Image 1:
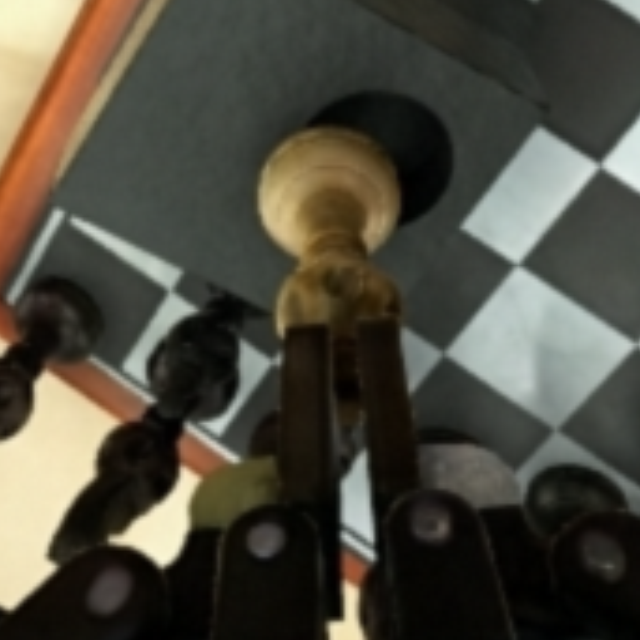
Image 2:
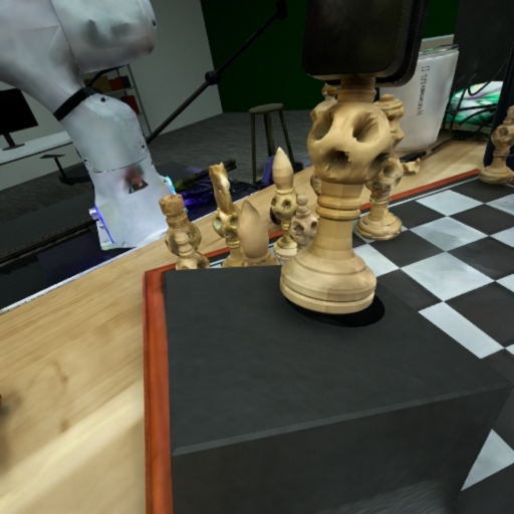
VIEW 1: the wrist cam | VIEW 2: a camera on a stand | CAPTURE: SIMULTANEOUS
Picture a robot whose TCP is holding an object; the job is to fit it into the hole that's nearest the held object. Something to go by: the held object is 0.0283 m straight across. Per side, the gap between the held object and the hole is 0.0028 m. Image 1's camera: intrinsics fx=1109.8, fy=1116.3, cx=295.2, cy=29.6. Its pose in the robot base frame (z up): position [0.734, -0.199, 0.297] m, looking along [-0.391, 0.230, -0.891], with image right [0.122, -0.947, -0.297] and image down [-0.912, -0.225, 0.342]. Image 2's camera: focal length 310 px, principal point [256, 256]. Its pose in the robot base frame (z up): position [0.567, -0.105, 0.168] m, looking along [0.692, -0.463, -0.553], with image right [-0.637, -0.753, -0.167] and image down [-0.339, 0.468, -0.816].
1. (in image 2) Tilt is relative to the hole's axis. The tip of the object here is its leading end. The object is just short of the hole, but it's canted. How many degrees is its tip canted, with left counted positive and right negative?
-2°

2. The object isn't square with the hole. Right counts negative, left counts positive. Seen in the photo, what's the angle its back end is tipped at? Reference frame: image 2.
2°

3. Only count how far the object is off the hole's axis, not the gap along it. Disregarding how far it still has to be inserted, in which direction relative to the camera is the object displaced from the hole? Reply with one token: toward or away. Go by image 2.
toward
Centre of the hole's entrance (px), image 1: [373, 163]
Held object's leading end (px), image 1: [328, 186]
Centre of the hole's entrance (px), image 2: [332, 297]
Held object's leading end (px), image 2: [324, 291]
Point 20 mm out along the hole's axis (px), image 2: [343, 243]
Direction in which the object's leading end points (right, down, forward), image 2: [-0.04, 0.93, 0.36]
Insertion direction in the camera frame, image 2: [-0.07, 0.92, 0.38]
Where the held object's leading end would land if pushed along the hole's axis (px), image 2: [321, 309]
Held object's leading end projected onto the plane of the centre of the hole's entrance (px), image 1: [327, 170]
